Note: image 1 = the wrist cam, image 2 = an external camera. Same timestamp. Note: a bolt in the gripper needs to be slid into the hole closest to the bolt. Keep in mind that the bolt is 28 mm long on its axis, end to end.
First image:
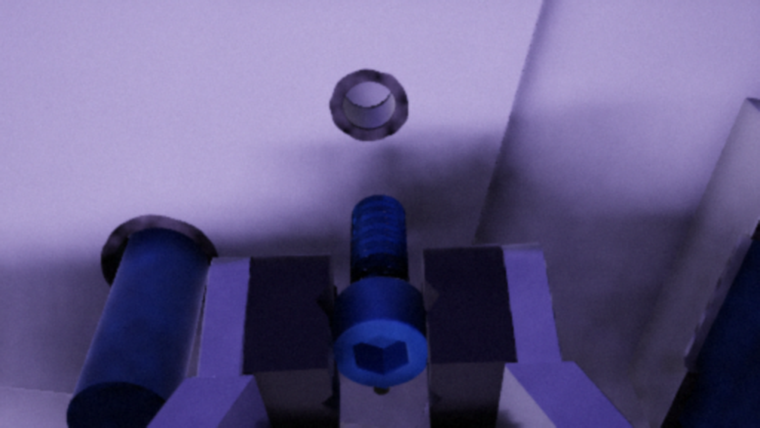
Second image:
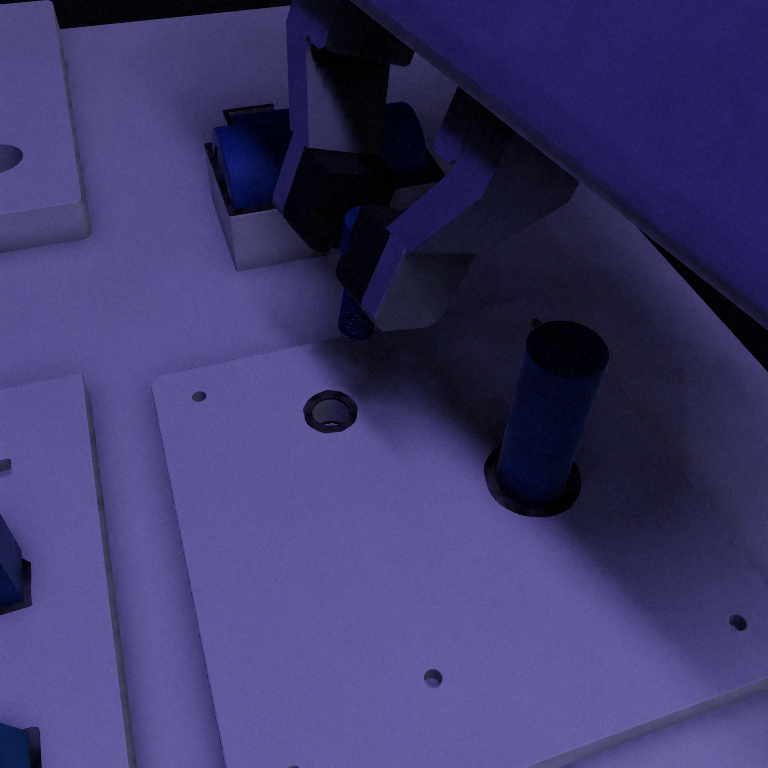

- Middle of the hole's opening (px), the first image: (369, 106)
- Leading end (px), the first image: (378, 213)
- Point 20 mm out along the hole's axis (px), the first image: (374, 161)
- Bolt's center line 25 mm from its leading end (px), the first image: (380, 337)
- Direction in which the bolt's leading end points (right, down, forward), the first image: [-0.02, -0.62, 0.78]
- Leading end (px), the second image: (355, 328)
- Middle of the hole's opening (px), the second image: (330, 411)
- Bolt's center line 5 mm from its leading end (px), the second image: (358, 311)
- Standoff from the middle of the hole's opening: 24 mm
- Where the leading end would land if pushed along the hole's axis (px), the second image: (354, 400)
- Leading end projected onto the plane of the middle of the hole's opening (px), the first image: (371, 142)
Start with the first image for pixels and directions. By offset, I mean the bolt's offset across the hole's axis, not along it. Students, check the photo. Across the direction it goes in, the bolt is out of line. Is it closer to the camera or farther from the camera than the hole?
Farther
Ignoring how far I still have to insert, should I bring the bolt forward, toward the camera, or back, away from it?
I should bring it forward.
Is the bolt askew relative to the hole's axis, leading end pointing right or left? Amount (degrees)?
Right, 2°
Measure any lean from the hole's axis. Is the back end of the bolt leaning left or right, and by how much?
Left, 2°
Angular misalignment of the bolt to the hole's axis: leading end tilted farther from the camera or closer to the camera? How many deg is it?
Closer, 7°
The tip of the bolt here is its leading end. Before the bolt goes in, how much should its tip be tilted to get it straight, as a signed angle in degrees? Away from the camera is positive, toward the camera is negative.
+7°
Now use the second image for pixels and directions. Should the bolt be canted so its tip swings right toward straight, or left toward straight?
Right
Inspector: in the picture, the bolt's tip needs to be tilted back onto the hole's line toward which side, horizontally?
Right
